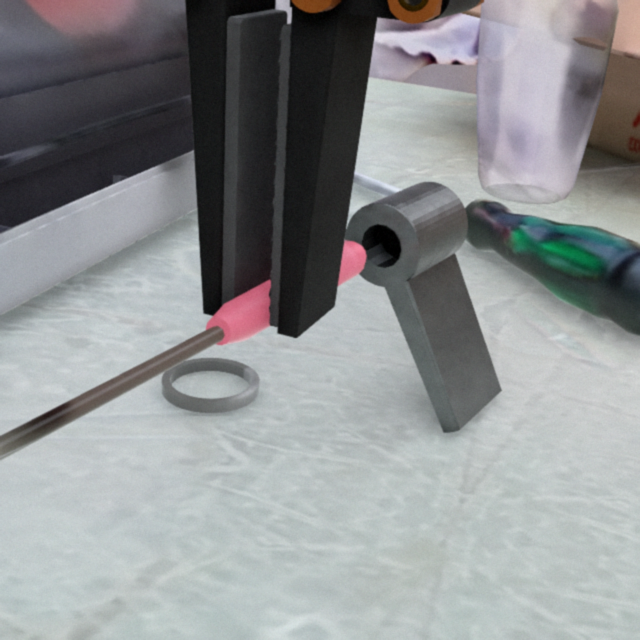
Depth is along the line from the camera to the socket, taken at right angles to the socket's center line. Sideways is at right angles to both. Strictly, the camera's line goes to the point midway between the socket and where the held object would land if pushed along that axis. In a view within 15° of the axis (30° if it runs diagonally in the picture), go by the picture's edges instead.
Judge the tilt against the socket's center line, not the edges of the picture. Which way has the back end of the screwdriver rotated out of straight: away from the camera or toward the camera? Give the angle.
Toward the camera, 7.5°
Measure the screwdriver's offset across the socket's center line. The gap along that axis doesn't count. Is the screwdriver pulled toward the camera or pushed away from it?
pulled
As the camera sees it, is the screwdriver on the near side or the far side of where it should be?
the near side
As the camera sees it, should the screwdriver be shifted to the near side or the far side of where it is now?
the far side
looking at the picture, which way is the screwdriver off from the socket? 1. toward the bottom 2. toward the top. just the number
2
